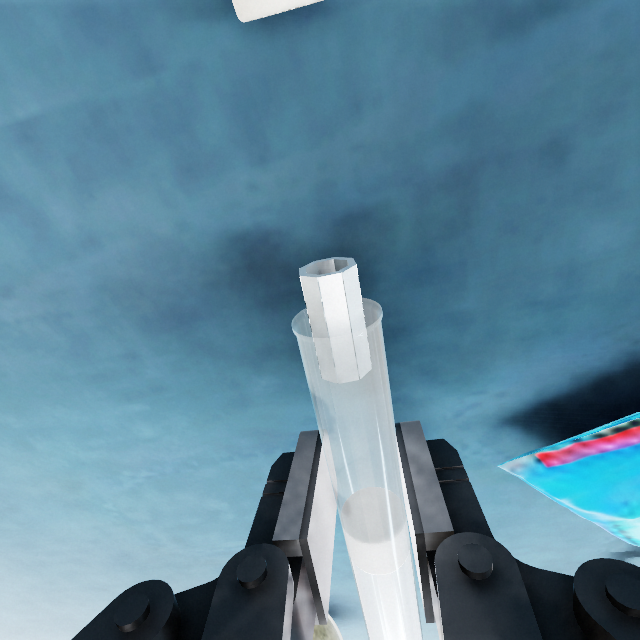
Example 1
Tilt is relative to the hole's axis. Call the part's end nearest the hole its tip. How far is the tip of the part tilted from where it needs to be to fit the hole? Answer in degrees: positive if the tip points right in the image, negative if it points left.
+2.6°
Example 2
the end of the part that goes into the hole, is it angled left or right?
right
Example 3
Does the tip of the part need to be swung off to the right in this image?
No.
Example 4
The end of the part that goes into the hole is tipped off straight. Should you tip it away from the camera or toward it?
toward
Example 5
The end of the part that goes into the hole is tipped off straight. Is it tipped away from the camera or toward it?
away
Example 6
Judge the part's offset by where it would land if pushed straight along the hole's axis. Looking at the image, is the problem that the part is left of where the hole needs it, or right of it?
It's left of it.
